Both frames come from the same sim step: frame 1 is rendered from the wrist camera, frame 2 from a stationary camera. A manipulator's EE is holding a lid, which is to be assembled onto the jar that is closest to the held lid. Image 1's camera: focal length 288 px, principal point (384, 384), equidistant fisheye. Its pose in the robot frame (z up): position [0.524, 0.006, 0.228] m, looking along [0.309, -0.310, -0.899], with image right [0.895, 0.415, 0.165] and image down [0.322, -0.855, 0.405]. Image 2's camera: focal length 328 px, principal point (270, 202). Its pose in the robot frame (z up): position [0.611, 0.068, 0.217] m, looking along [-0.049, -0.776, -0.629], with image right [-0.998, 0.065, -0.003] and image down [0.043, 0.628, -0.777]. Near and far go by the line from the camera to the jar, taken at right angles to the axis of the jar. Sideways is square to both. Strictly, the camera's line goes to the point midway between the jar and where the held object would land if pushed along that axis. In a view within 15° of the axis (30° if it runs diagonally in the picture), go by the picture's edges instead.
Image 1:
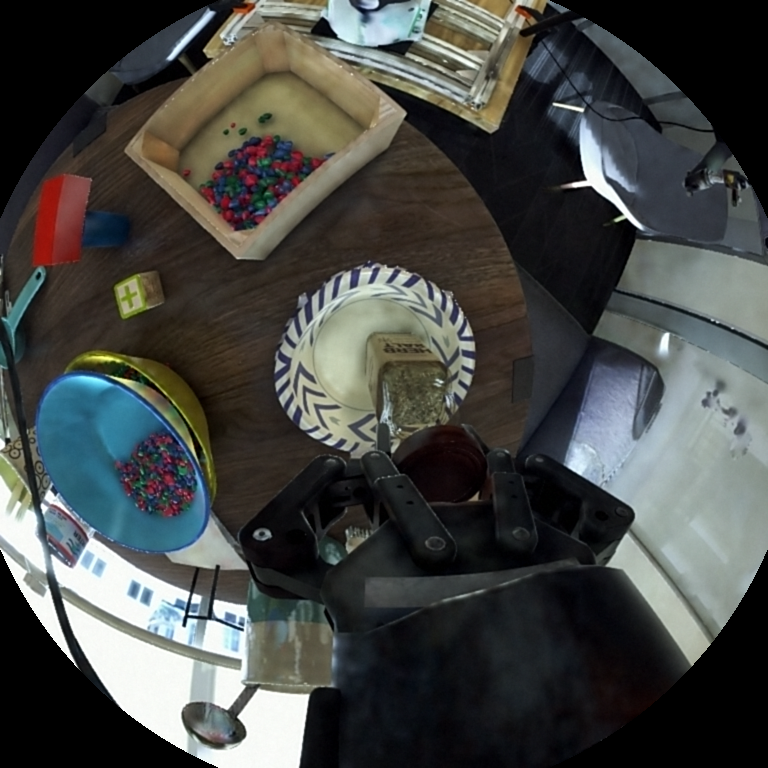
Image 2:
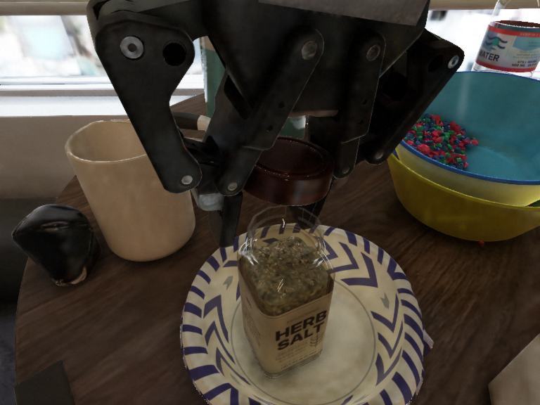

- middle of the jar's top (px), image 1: (427, 422)
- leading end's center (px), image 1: (436, 462)
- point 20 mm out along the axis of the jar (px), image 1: (439, 444)
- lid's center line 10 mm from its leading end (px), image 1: (440, 477)
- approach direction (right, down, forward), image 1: [-0.16, -0.41, 0.90]
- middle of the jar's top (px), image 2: (285, 229)
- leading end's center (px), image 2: (282, 179)
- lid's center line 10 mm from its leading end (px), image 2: (286, 159)
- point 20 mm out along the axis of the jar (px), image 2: (286, 196)
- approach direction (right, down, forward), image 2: [0.00, 0.78, 0.63]
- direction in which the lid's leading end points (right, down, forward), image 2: [-0.12, 0.82, 0.56]
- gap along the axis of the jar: 24.3 mm
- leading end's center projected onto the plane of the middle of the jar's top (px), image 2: (281, 218)
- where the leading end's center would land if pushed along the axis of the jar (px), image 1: (422, 434)

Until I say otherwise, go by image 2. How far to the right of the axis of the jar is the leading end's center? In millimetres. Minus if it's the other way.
-2.1

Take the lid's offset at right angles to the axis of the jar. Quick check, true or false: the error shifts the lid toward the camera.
False

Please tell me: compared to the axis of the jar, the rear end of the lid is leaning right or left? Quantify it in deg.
7 deg right

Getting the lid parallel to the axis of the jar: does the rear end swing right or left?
left

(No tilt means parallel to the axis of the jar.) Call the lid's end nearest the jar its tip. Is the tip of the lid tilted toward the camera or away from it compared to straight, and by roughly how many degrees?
Toward the camera, 5°

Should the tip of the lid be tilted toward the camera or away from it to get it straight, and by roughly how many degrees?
Away from the camera, 5°

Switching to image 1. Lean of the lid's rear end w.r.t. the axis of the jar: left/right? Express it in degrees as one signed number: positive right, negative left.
-8

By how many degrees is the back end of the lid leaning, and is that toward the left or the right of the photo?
8°, toward the left.
